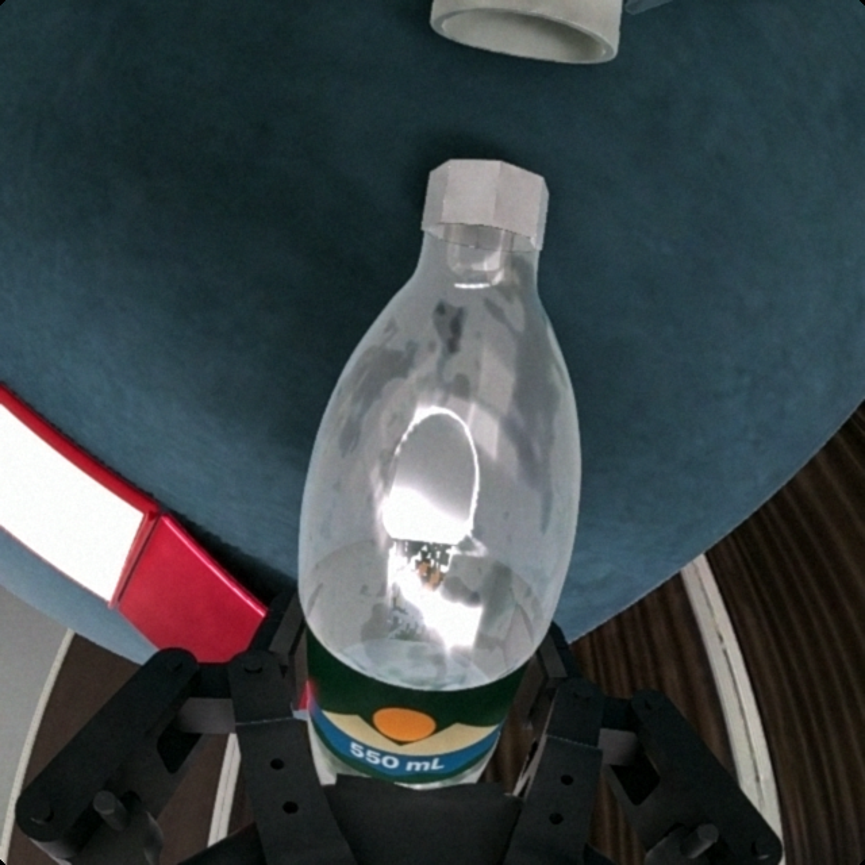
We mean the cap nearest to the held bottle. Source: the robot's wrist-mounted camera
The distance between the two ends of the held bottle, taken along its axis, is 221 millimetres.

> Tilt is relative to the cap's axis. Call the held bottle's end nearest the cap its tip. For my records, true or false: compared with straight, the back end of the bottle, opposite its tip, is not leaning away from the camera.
True
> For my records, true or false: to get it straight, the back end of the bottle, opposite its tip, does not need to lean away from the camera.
False
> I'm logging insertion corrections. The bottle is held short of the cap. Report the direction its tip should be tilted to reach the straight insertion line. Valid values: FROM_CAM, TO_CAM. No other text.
TO_CAM
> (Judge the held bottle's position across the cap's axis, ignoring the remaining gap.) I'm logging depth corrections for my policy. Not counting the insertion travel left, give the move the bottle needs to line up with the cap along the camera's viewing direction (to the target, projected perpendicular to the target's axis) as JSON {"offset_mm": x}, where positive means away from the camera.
{"offset_mm": -17.4}
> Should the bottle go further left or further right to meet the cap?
right
